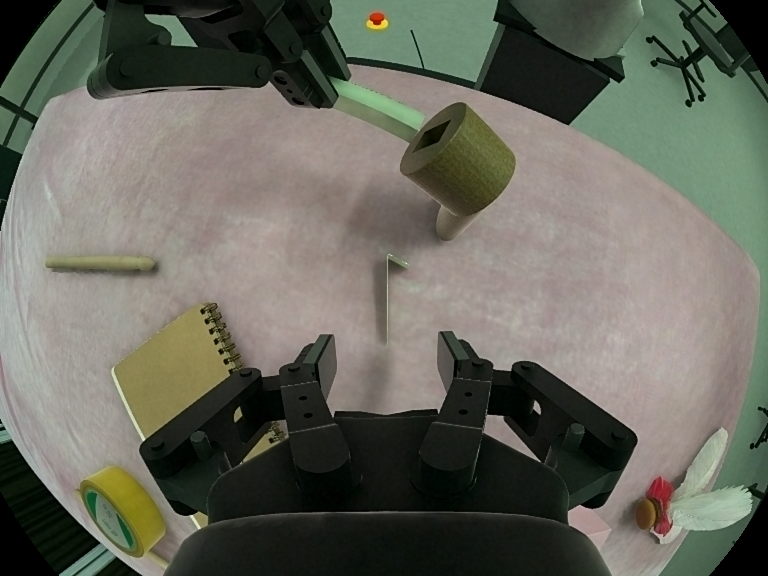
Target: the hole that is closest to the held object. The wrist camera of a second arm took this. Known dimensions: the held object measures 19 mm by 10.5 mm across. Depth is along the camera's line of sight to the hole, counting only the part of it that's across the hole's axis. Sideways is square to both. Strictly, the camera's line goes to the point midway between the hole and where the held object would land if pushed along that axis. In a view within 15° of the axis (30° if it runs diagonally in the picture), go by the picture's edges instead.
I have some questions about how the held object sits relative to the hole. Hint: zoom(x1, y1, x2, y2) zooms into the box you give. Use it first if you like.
zoom(330, 10, 520, 200)
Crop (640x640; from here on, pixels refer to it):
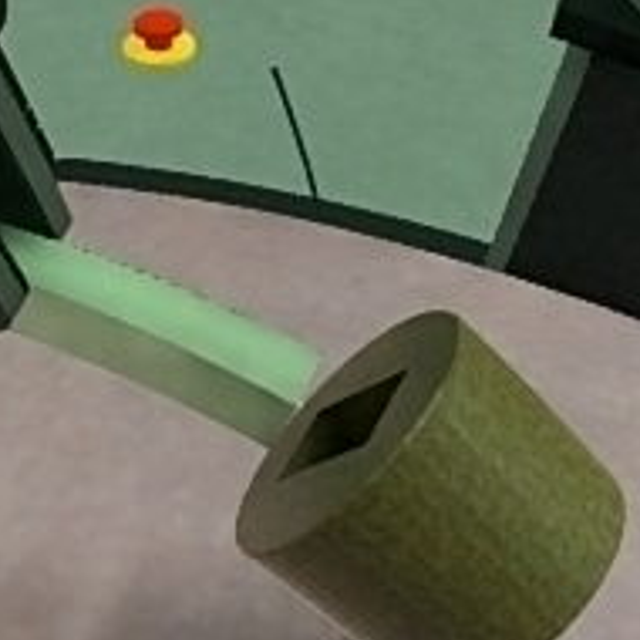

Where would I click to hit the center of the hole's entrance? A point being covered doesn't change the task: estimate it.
x=340, y=426

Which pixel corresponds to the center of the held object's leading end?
x=294, y=403

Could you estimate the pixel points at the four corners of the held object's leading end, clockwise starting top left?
x=322, y=354, x=298, y=406, x=269, y=449, x=291, y=401

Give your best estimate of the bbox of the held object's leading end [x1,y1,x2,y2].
[269, 354, 322, 449]

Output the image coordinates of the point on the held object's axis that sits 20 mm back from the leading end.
x=174, y=350

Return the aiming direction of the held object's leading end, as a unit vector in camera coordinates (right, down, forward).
[0.91, 0.37, 0.17]

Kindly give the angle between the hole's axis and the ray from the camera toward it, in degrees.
73

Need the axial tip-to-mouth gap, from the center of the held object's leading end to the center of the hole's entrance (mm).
5.9

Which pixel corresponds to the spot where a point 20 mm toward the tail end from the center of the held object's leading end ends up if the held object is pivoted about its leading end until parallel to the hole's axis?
x=192, y=324

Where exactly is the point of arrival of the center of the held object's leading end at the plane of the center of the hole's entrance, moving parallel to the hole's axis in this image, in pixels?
x=323, y=427

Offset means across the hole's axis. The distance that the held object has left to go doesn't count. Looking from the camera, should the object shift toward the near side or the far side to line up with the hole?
Near side

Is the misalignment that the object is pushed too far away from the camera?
Yes

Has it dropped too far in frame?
Yes

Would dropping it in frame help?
No

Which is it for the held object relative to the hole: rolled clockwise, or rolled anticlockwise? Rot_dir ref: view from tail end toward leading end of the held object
Clockwise

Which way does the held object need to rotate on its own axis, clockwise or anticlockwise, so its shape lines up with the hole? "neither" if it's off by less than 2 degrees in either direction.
Anticlockwise

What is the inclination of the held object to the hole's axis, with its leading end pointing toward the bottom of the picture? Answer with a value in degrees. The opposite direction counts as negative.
-14

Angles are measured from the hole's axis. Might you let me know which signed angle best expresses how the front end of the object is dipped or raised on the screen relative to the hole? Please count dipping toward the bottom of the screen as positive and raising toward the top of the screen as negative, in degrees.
-14°

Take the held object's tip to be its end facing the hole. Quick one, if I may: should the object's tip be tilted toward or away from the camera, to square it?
Away
